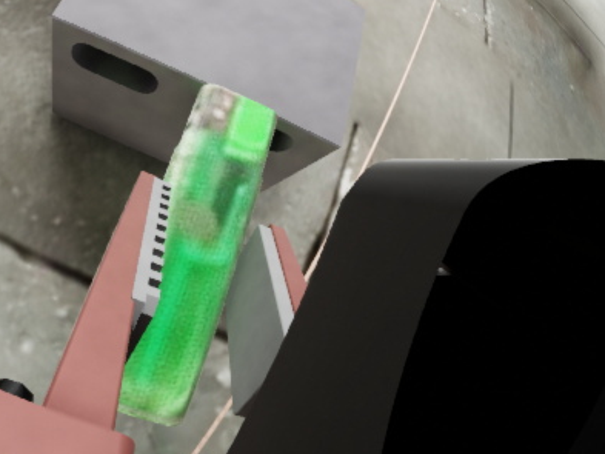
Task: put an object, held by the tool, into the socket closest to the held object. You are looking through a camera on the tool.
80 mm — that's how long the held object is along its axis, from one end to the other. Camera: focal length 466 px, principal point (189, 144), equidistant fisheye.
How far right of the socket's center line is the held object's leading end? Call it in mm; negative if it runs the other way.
-5.1
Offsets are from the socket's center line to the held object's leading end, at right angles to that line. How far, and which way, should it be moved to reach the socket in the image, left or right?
5.1 mm right
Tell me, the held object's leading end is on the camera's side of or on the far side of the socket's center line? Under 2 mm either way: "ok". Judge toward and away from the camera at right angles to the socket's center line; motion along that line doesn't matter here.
Camera's side
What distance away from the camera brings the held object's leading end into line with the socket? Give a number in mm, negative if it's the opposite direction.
12.1
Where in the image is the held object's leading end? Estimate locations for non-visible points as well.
(238, 105)
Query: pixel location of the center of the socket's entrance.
(249, 130)
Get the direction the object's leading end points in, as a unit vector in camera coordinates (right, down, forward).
[0.32, -0.87, 0.38]
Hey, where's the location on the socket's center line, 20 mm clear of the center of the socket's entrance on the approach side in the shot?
(229, 193)
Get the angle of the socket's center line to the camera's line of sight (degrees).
63
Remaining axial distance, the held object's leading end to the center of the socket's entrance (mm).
0.2 mm
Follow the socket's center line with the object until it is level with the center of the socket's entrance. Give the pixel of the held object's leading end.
(238, 104)
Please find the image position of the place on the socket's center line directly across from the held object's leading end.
(249, 130)
